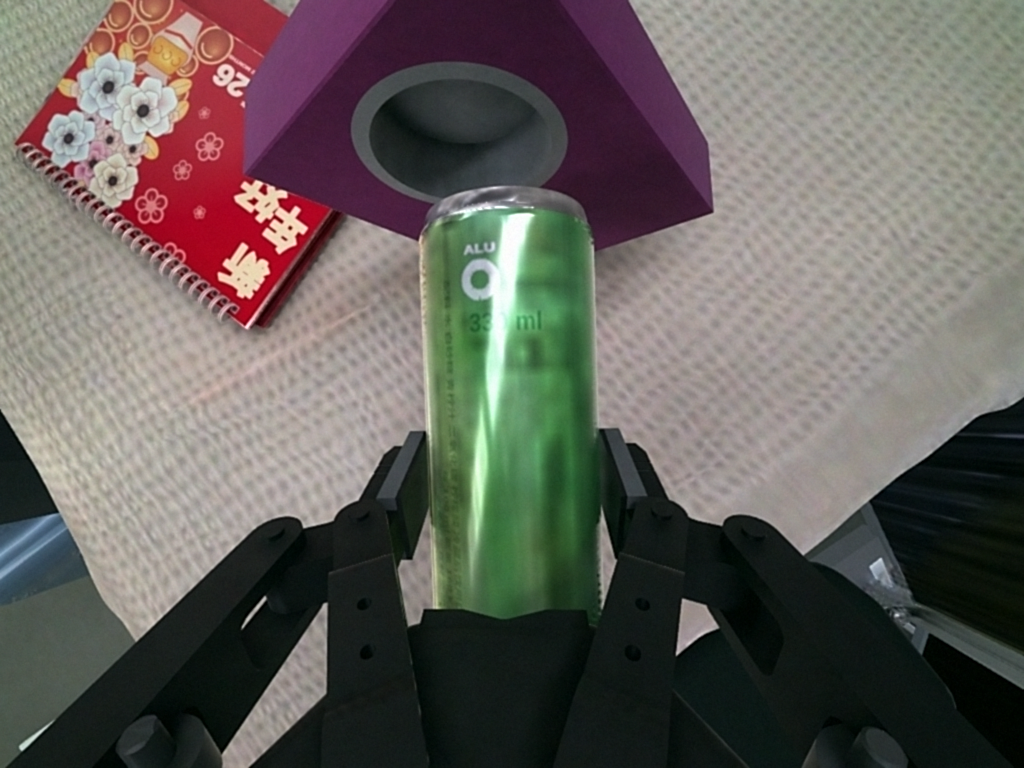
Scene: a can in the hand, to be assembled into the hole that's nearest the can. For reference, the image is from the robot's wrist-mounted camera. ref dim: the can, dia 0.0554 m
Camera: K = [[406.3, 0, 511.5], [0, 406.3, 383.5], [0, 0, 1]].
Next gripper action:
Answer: Swing the can's tail end 7° towards the camera, pivoting on its leading end. Shift the can 13.1 mm left. Then push it straight in.
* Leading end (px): (505, 219)
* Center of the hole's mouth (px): (462, 152)
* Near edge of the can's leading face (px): (509, 183)
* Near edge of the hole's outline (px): (454, 78)
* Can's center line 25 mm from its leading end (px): (508, 297)
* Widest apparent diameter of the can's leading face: 160 px
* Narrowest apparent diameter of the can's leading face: 61 px
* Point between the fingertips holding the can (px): (514, 456)
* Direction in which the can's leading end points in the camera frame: [-0.03, -1.00, -0.03]
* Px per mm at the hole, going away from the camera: 2.0
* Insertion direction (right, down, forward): [-0.04, -1.00, 0.09]
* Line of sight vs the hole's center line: 55°
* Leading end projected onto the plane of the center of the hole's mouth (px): (502, 152)
